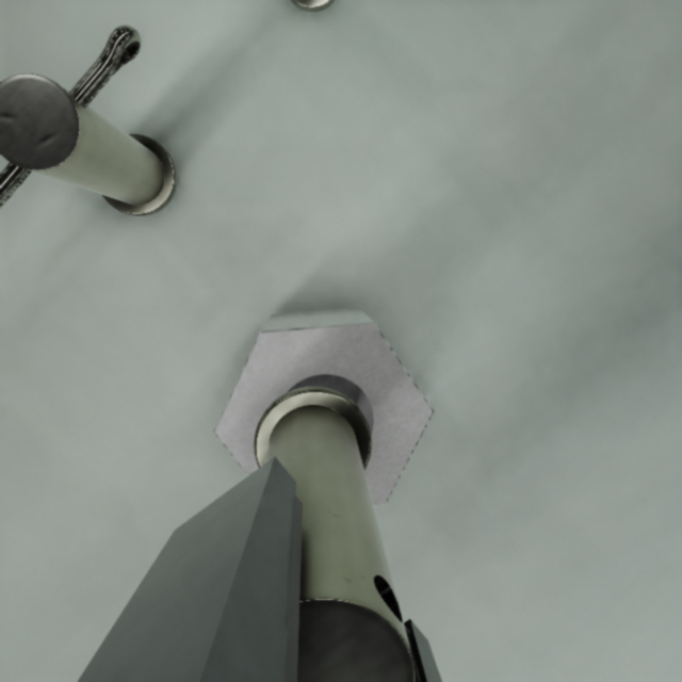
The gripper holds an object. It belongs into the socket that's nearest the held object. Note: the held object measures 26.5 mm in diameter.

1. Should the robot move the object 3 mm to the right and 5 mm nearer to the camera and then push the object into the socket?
No. That move goes the wrong way. Move the object 3 mm to the right and 5 mm further from the camera. Then push it straight in.
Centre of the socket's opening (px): (325, 422)
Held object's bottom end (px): (313, 441)
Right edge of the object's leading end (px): (370, 436)
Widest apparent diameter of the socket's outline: 98 px
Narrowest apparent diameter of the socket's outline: 93 px
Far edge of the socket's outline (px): (328, 468)
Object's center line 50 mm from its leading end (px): (316, 586)
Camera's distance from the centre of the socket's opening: 14.0 cm
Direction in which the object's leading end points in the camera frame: [-0.06, -0.17, 0.98]

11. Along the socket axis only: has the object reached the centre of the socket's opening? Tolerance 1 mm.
No
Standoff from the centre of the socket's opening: 26 mm
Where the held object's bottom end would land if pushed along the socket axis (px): (312, 407)
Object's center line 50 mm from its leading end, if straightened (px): (317, 583)
